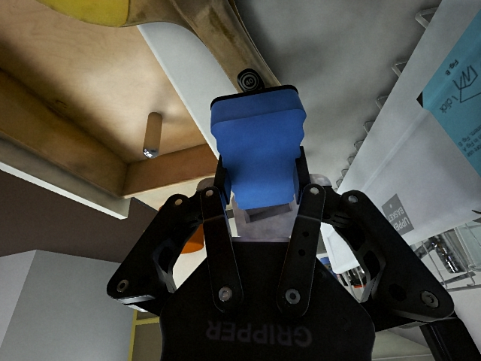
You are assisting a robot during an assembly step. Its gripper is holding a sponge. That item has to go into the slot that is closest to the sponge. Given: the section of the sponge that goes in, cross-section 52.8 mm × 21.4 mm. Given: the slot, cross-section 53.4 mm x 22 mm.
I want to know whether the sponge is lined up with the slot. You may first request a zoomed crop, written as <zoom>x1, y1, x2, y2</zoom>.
<zoom>150, 30, 370, 250</zoom>
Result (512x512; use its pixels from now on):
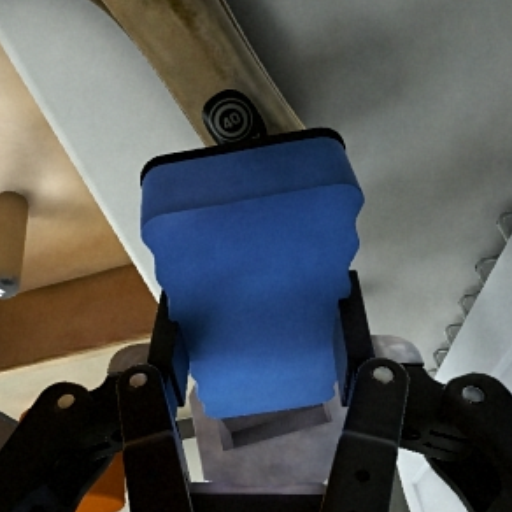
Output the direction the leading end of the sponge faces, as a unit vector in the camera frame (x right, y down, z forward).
[0.15, 0.55, 0.82]
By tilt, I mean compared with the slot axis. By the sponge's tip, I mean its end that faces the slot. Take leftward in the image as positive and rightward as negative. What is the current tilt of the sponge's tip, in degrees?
7.9°
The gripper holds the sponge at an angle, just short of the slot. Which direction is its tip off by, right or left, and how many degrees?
Left, 7.9 degrees
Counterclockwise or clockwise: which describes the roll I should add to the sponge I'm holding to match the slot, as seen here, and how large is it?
Counterclockwise, 5.1°.
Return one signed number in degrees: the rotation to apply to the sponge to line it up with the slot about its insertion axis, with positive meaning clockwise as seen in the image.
-5.1
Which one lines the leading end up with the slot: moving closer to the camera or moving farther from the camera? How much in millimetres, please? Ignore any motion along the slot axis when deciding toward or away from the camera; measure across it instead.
2.5 mm farther
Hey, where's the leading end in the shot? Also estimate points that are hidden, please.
(266, 389)
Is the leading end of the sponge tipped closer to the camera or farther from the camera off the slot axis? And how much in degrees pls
2.9° closer
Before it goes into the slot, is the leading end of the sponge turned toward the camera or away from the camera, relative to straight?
toward
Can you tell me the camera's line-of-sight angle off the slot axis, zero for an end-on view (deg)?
21.8
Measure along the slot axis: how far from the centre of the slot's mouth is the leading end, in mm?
34.8 mm
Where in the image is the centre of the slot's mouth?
(271, 415)
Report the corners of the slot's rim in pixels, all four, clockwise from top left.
(214, 410), (318, 379), (333, 421), (223, 451)
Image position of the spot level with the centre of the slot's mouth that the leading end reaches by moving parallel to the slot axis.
(278, 417)
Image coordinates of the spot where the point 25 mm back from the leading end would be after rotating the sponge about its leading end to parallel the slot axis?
(256, 362)
